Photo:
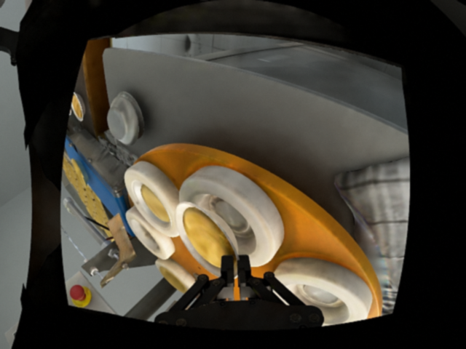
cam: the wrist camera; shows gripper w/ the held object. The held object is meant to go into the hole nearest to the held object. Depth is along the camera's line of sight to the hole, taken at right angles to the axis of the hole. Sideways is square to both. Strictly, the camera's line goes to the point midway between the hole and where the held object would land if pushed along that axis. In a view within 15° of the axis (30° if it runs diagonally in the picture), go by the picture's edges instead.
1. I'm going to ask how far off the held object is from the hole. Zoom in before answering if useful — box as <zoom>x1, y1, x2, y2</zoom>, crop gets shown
<zoom>160, 160, 300, 300</zoom>
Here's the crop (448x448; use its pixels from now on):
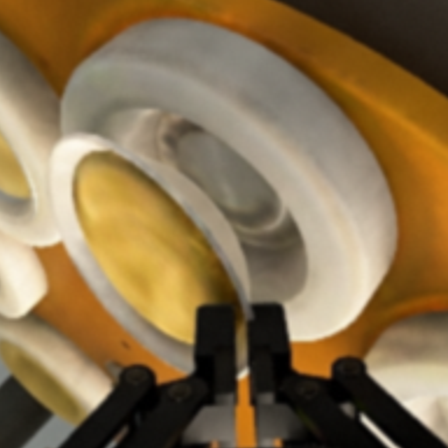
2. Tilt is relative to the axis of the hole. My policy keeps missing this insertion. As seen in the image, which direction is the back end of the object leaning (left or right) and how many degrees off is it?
Left, 7.6 degrees
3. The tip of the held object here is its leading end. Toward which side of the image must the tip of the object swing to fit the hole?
Left
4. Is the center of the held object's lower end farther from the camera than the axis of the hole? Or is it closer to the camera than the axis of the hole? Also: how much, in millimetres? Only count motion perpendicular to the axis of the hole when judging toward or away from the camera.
Closer, 6.6 mm
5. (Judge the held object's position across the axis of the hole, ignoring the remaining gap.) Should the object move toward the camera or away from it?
away
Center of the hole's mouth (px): x=197, y=215
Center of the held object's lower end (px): x=180, y=236
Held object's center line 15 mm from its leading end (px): x=138, y=267
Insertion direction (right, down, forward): [0.57, -0.50, 0.65]
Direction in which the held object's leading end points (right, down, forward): [0.66, -0.39, 0.64]
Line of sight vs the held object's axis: 61.5 deg
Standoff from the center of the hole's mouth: 12.0 mm
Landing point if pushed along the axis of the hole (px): x=207, y=208
